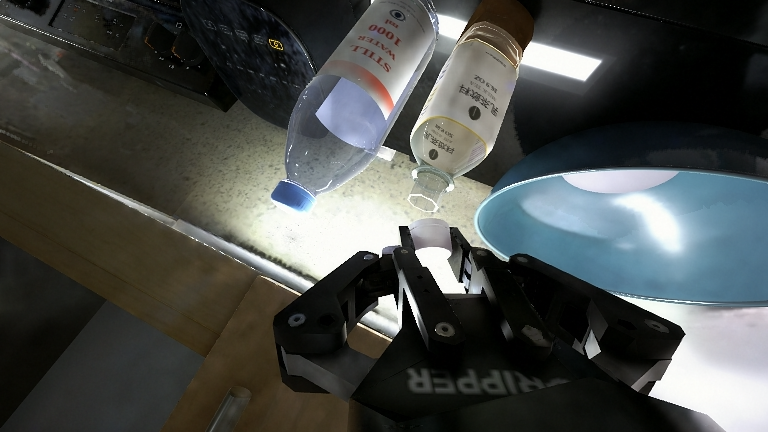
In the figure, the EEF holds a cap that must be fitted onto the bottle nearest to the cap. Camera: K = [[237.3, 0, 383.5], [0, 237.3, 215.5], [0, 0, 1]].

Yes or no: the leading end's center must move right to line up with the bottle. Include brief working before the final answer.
Leading end at (427, 229), bottle at (422, 203)
Gap along the axis ≈ 15.5 mm
Pushed straight on, it lands at (435, 210)
Its miss has a component of 14.6 px right
Scale that way ≈ 1.41 px/mm
Offset = 14.6 / 1.41 = 10.4 mm
So: No

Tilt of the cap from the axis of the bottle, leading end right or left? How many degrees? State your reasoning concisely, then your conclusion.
Leading end at (427, 229)
10 mm back along its center line: (429, 241)
If it were straight, that would be at (422, 241)
The difference has a component of 5.9 px right
At about 1.5 px/mm, that's 5.9 / 1.5 = 3.9 mm
Its tail end leans asin(3.9 / 10) = 23° that way, so its leading end points left
So: 23° left

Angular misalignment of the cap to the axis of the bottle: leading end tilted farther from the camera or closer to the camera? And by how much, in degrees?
13° farther

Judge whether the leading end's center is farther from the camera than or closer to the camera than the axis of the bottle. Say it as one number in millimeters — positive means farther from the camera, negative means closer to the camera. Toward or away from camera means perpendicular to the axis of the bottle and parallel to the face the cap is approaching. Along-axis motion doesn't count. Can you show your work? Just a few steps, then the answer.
Leading end at (427, 229), bottle at (422, 203)
Gap along the axis ≈ 15.5 mm
Pushed straight on, it lands at (435, 210)
Its miss has a component of 1.6 px farther from the camera
Scale that way ≈ 0.6 px/mm
Offset = 1.6 / 0.6 = 2.7 mm
So: +2.7

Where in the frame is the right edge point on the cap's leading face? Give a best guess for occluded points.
(448, 230)

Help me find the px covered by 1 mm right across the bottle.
1.4

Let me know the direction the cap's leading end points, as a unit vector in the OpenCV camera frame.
[0.01, -0.84, 0.54]

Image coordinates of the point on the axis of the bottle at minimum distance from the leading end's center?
(414, 222)
